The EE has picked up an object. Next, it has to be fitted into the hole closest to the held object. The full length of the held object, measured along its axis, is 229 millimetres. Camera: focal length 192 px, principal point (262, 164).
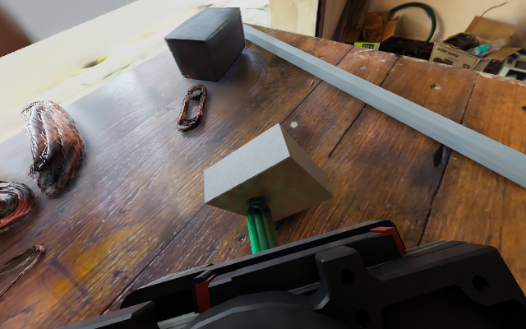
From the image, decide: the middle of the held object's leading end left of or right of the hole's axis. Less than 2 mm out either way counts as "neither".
neither
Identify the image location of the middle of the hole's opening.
(257, 202)
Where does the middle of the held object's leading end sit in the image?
(256, 203)
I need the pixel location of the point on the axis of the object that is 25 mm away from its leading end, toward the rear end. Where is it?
(263, 236)
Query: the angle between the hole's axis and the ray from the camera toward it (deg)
66°
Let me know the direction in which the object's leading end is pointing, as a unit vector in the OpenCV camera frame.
[-0.21, -0.79, 0.58]
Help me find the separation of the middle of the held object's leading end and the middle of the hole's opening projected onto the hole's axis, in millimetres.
0.6 mm
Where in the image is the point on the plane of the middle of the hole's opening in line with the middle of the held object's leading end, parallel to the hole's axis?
(256, 203)
